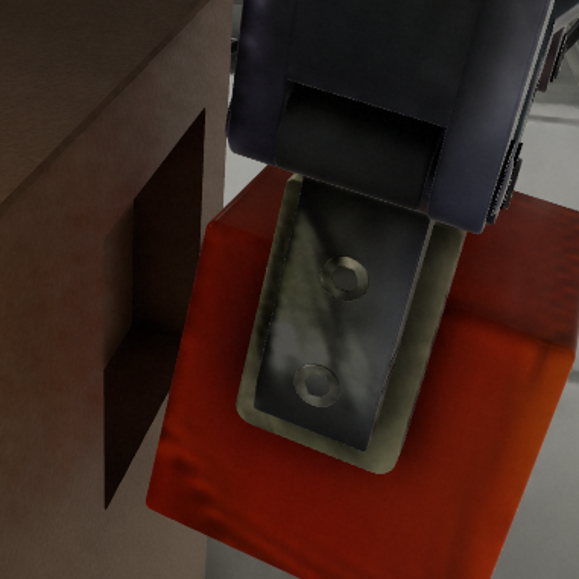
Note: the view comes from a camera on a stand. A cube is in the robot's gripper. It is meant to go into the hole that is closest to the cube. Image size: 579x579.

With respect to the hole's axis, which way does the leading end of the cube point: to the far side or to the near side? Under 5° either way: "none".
none

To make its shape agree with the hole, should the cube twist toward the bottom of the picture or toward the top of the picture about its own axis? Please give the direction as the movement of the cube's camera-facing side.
Down

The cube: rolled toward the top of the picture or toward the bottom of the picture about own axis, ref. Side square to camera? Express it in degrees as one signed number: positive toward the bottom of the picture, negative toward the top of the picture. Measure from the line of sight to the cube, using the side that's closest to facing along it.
30

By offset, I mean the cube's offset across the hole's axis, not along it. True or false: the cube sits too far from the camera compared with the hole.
False

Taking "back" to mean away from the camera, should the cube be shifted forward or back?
back

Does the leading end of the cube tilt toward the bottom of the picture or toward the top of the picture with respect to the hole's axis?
Up

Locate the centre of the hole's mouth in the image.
[157, 297]

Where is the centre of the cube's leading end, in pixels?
[229, 302]

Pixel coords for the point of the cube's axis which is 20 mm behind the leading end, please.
[346, 347]

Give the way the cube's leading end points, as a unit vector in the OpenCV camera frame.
[-0.89, -0.30, 0.33]

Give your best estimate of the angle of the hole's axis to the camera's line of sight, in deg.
75

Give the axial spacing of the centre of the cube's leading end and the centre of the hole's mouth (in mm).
15.4

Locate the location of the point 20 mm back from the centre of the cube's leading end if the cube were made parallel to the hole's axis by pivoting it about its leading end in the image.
[352, 328]
